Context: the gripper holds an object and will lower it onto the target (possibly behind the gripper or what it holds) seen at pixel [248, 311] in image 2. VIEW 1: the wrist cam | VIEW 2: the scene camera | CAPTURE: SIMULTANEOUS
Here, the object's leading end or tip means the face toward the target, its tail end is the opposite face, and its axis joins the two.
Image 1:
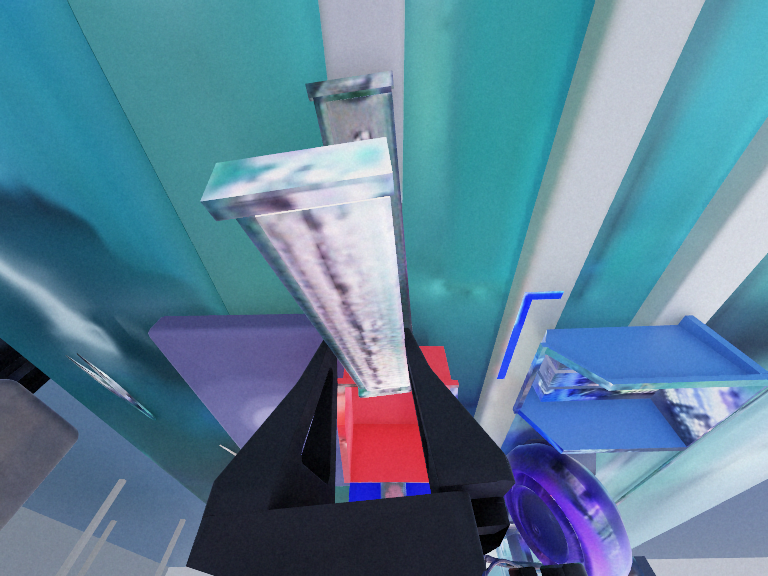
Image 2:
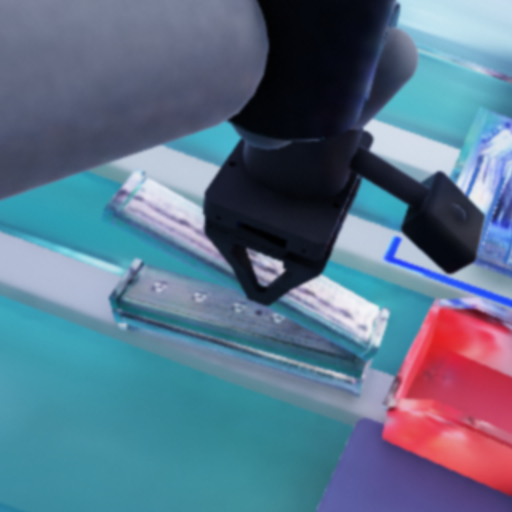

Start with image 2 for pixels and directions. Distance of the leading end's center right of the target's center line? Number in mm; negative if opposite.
4.0
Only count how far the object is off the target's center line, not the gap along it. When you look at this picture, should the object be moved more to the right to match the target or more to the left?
left
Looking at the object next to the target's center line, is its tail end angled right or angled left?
right
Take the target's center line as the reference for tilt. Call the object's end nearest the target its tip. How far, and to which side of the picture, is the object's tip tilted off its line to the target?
19.7° to the left
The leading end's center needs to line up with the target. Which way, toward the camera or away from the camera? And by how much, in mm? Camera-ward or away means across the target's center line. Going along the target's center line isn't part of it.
away, 11.5 mm
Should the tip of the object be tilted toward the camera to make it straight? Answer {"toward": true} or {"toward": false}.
{"toward": true}
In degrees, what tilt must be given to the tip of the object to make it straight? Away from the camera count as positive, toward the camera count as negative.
-5.3°
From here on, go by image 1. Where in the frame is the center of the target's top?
[381, 254]
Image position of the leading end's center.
[364, 325]
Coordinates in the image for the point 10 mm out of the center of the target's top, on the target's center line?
[381, 262]
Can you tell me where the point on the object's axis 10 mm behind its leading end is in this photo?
[366, 343]
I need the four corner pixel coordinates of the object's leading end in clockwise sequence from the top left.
[216, 163], [386, 136], [409, 373], [358, 379]
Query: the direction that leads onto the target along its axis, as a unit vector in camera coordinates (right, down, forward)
[-0.01, -0.59, 0.80]
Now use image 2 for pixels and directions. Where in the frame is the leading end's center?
[254, 274]
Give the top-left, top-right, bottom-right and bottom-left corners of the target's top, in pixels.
[145, 262], [367, 327], [355, 361], [124, 295]
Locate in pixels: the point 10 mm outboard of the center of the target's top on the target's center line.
[248, 303]
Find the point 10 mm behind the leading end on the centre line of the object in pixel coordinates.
[259, 266]
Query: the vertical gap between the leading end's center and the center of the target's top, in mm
55.6 mm
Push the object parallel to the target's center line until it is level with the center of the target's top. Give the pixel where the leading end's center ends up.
[254, 324]
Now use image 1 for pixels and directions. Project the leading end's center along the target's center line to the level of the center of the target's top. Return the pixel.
[369, 266]
